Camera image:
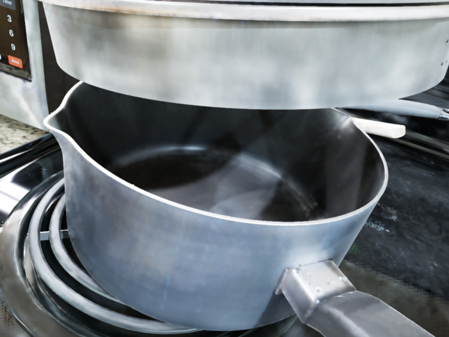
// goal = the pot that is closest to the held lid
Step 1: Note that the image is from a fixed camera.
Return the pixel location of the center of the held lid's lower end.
(248, 47)
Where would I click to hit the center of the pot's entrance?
(232, 119)
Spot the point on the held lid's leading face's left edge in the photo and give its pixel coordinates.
(79, 40)
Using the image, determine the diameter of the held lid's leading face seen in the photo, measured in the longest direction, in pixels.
387 px
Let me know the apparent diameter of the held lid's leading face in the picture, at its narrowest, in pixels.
86 px
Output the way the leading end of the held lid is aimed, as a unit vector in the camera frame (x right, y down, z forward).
[-0.03, 0.85, 0.52]
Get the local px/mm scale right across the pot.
1.5
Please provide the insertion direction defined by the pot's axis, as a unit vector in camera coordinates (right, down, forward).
[-0.21, 0.82, 0.53]
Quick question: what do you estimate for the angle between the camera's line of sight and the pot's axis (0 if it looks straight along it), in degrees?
67°
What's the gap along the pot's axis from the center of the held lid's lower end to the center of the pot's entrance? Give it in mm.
48 mm
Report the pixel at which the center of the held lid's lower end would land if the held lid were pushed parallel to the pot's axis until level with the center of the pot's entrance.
(231, 124)
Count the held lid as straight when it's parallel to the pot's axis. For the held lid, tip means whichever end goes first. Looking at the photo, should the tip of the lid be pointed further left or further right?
It should be pointed further left.
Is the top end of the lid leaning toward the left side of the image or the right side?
Left side
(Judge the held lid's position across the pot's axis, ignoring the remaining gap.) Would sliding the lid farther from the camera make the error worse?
No
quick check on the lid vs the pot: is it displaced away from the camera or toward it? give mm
toward the camera, 9 mm
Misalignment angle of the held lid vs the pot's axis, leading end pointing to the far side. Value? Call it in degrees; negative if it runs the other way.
-1
